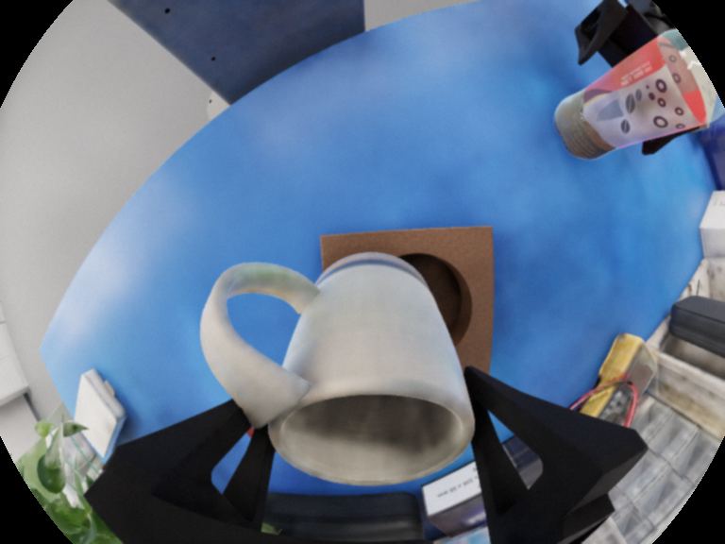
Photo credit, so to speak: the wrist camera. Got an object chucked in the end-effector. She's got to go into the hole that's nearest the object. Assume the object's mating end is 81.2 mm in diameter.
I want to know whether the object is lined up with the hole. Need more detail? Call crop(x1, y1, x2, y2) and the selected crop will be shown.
crop(140, 164, 520, 544)
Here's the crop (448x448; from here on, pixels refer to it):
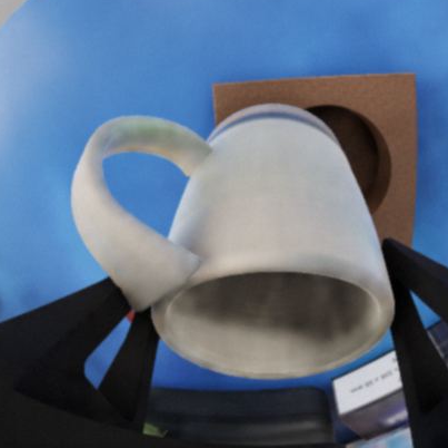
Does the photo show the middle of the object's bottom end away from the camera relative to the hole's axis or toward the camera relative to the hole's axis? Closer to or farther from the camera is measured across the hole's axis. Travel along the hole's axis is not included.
Toward
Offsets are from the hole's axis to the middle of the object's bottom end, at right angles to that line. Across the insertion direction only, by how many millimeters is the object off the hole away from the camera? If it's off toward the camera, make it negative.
-14 mm
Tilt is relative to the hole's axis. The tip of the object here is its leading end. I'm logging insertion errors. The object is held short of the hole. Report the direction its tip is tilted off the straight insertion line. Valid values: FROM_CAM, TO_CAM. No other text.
TO_CAM
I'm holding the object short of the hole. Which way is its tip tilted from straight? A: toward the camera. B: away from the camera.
A
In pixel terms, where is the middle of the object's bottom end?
[272, 174]
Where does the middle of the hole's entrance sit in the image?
[326, 174]
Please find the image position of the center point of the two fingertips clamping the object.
[273, 260]
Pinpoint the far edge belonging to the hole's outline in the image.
[343, 233]
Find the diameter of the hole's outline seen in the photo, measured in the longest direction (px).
135
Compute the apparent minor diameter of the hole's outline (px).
129
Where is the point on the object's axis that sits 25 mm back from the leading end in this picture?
[273, 199]
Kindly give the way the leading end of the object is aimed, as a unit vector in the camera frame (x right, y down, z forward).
[0.01, -0.36, 0.93]
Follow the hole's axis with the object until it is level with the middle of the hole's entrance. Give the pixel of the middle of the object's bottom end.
[272, 168]
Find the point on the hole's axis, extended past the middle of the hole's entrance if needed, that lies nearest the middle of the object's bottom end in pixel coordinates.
[330, 180]
